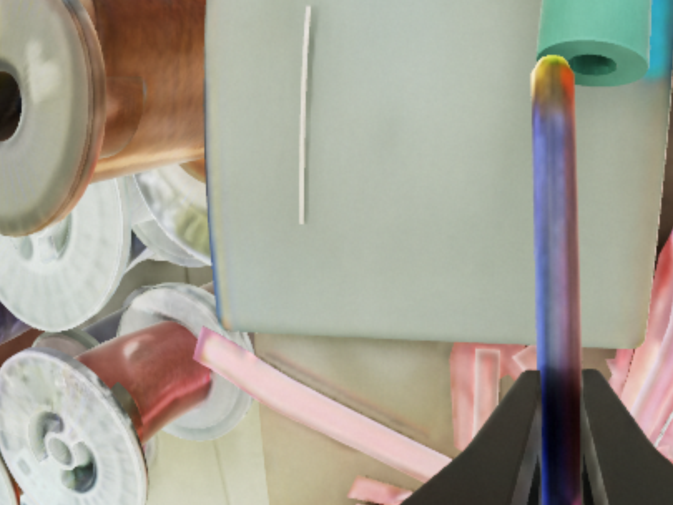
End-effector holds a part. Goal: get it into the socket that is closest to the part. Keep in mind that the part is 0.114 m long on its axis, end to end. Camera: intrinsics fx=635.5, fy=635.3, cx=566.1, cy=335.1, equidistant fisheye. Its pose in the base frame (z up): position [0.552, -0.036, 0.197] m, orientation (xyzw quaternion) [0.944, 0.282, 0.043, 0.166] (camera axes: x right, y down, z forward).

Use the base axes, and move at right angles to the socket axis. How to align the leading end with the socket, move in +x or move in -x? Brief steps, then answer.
Move right ≈ 7.9 mm, along [0.88, 0.48, -0.01]
Move away from the camera ≈ 2.5 mm, along [0.16, -0.31, -0.94]
x: 7.9 × 0.88 + 2.5 × 0.16 = 7.4 mm
Final answer: +x

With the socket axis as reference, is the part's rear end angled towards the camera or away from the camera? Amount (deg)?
away, 1°

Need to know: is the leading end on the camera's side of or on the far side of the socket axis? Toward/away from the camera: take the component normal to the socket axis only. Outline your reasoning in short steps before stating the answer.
Leading end at x=552, y=60, socket at x=592, y=65
Gap along the axis ≈ 0.9 mm
Pushed straight in, it lands at x=552, y=56
Its miss has a component of 5.2 px towards the camera
Scale that way ≈ 2.1 px/mm
Offset = 5.2 / 2.1 = 2.5 mm
Final answer: camera's side

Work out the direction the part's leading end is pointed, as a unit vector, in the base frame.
[-0.54, 0.77, -0.33]

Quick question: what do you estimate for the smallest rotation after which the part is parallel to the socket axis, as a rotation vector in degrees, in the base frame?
[0, -2, -5]
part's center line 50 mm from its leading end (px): x=557, y=315
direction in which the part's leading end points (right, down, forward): [-0.02, -1.00, 0.00]
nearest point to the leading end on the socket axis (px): x=591, y=69
